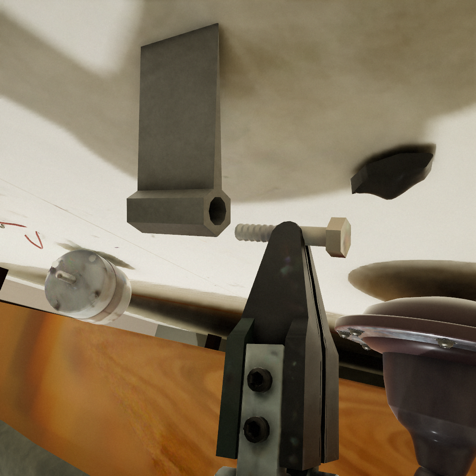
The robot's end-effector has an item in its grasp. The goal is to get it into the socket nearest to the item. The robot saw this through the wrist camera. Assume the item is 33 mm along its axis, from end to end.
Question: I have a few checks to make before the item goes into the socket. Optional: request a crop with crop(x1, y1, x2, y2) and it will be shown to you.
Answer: crop(180, 130, 360, 310)
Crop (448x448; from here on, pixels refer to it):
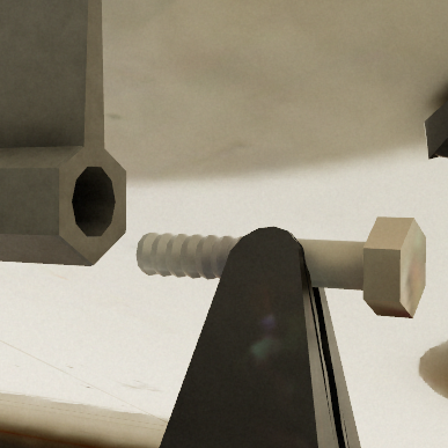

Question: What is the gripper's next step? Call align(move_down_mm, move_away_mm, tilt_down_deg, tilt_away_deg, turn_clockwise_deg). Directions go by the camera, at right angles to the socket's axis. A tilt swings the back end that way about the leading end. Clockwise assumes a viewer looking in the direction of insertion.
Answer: align(-6.3, 0.0, -1, -4, 0)
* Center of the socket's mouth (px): [94, 201]
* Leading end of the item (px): [145, 253]
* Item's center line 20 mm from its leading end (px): [296, 261]
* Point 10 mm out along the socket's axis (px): [159, 202]
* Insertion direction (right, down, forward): [-0.82, -0.05, 0.56]
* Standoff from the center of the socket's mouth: 8.3 mm
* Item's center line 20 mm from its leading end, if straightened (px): [291, 260]
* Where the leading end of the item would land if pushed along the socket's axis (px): [92, 251]
